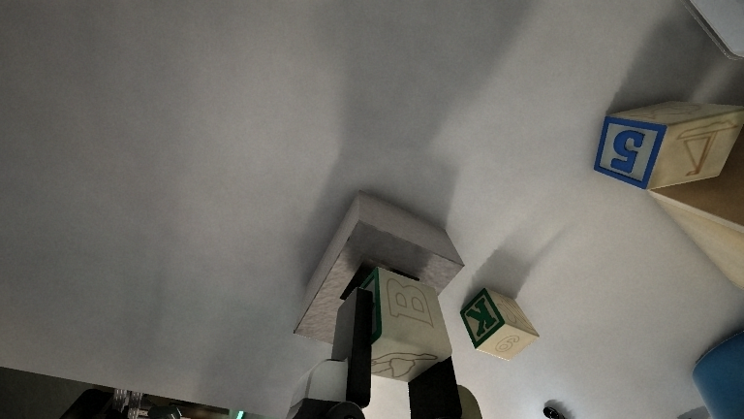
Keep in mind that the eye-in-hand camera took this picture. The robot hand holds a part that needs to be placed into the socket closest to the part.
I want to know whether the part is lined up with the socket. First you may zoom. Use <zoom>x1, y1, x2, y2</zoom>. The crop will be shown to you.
<zoom>270, 209, 480, 419</zoom>
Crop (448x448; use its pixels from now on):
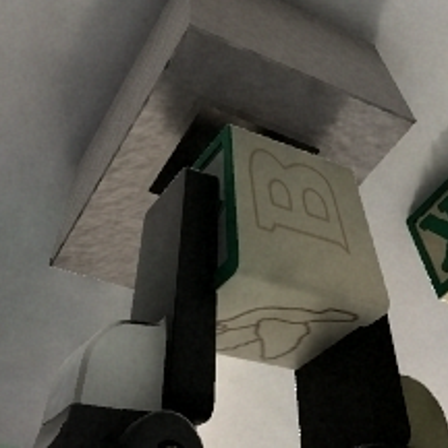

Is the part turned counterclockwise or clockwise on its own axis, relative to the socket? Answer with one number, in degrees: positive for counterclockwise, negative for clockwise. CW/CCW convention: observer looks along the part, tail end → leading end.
-1.2

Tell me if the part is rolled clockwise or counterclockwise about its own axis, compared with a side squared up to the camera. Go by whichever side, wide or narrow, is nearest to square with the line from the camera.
clockwise

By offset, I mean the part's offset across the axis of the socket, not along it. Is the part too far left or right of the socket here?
right

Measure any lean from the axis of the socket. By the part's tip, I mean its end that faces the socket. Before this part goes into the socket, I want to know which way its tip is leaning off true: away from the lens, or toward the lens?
Toward the lens

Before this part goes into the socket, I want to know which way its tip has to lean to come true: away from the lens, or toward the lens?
Away from the lens

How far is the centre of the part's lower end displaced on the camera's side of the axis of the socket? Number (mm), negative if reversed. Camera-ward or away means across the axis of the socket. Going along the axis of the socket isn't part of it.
6.5

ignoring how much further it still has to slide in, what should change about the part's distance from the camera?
make it farther

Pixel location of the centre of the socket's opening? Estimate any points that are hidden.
(232, 171)

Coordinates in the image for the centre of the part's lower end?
(255, 182)

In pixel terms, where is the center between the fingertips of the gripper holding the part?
(255, 213)

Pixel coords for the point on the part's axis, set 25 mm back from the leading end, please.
(267, 300)

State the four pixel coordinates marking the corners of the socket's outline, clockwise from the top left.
(203, 104), (321, 150), (257, 228), (147, 191)

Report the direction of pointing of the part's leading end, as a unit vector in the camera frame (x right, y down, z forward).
[-0.03, -0.58, 0.81]

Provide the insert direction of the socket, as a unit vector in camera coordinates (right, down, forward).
[-0.04, -0.47, 0.88]

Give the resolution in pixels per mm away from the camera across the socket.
3.0

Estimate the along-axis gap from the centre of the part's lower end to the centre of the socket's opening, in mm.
10.1 mm

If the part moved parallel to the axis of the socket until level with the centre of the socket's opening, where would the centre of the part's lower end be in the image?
(251, 149)
